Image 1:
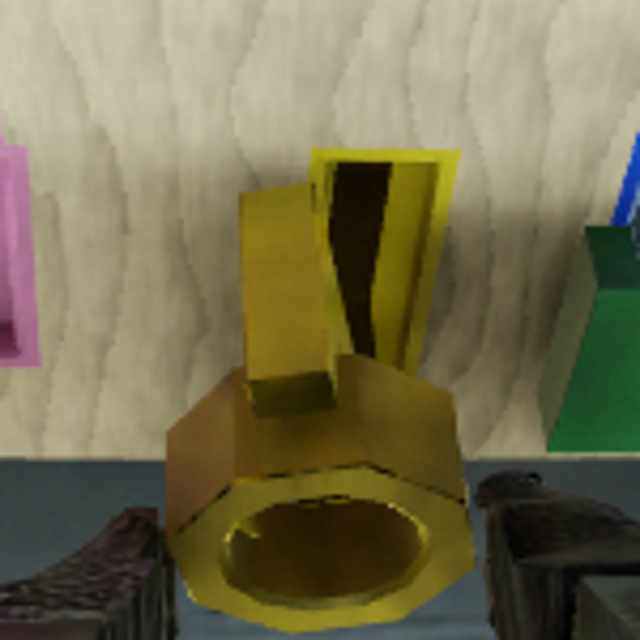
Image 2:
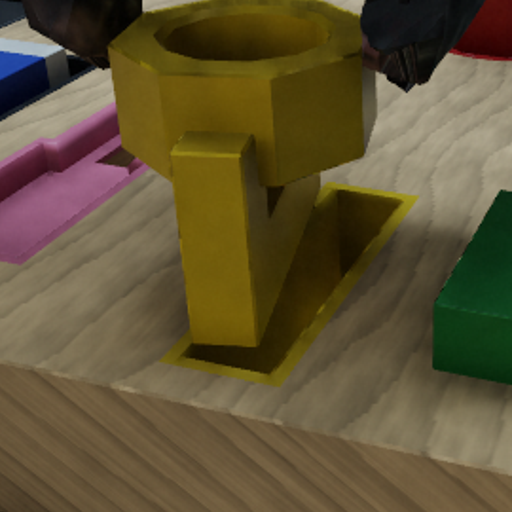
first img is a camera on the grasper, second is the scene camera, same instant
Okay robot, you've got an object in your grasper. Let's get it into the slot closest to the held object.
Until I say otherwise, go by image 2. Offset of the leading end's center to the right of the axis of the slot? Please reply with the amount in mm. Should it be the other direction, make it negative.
-5
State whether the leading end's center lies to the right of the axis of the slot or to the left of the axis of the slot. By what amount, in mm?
5 mm left
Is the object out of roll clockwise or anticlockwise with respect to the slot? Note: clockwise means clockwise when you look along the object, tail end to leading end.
anticlockwise
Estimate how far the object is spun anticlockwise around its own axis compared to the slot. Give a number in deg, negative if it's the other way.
14
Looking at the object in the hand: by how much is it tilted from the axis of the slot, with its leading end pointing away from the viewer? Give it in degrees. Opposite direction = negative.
0
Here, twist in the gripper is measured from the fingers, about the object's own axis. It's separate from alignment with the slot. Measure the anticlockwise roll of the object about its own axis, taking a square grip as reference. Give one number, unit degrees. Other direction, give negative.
8
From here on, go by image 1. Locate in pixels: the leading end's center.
(308, 312)
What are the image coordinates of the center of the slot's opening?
(362, 305)
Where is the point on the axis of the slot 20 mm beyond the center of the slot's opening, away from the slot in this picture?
(378, 472)
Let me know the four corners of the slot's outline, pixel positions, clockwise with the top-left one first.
(331, 162), (437, 165), (387, 424), (298, 424)
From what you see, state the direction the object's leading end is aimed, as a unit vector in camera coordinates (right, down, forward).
[-0.05, -0.78, 0.63]
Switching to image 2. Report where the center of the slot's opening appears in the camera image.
(307, 267)
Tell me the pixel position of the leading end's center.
(265, 256)
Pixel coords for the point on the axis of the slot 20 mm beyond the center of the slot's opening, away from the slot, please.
(299, 111)
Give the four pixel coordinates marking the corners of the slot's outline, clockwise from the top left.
(335, 189), (401, 200), (270, 371), (185, 354)
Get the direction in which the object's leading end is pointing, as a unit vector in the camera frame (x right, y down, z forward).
[-0.03, 0.90, 0.44]
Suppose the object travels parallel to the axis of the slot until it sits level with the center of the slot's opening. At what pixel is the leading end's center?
(265, 261)
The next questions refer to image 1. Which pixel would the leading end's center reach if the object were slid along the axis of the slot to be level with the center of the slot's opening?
(308, 307)
